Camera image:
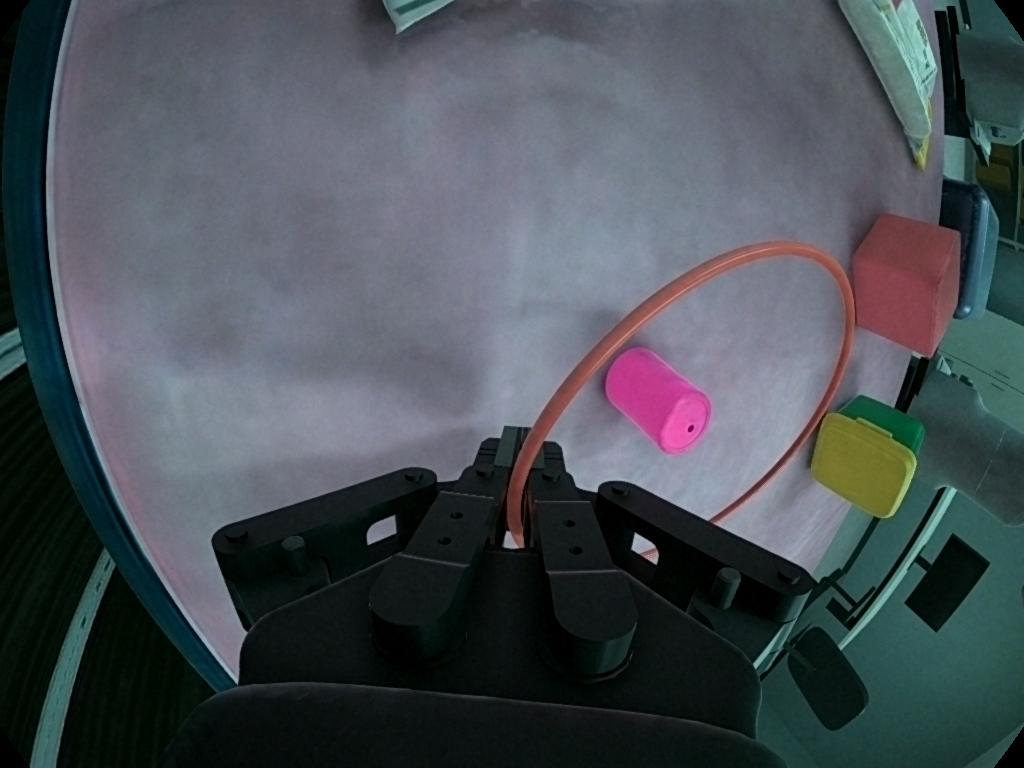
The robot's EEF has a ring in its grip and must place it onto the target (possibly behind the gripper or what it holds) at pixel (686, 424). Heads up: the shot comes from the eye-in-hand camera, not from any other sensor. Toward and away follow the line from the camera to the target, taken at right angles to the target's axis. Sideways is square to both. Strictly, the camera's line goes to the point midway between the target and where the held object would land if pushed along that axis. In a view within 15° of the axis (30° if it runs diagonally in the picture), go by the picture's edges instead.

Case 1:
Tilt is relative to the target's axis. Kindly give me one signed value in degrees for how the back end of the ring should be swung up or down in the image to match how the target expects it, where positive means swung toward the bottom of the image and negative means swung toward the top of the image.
-11°

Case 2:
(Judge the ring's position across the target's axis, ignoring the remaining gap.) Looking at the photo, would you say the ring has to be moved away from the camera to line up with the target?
Yes

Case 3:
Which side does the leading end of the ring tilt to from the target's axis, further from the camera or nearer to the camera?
nearer

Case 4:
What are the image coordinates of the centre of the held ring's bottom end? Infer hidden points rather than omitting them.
(709, 442)

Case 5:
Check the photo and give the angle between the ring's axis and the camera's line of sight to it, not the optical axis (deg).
64 deg

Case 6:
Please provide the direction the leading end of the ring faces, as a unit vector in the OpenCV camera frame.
[-0.31, -0.60, 0.74]

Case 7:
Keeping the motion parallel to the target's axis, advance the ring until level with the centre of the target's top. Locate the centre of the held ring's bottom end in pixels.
(673, 414)

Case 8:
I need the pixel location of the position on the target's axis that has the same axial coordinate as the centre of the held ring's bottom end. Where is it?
(722, 451)
